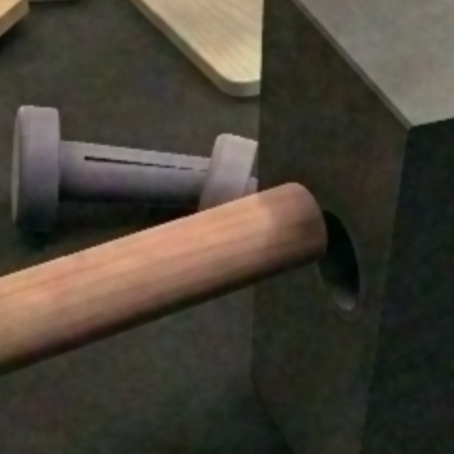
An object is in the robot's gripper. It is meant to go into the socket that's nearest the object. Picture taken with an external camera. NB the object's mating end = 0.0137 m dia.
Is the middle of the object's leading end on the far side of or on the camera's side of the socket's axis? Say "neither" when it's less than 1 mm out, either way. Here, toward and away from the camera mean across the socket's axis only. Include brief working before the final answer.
Leading end at (311, 220), socket at (336, 260)
Gap along the axis ≈ 5.0 mm
Pushed straight in, it lands at (338, 213)
Its miss has a component of 13.3 px towards the camera
Scale that way ≈ 2.29 px/mm
Offset = 13.3 / 2.29 = 5.8 mm
Answer: camera's side

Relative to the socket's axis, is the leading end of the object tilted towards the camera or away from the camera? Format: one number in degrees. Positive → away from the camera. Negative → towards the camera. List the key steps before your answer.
If it were straight, the object would be seen about 68° from end-on
It's seen about 68° from end-on
Its back end leans 68 - 68 = 0°
Answer: 0
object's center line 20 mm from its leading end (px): (200, 258)
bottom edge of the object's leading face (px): (324, 259)
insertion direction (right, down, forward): [0.89, -0.27, 0.37]
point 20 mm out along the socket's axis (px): (228, 288)
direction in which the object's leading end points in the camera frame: [0.86, -0.35, 0.37]
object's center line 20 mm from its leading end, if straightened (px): (196, 247)
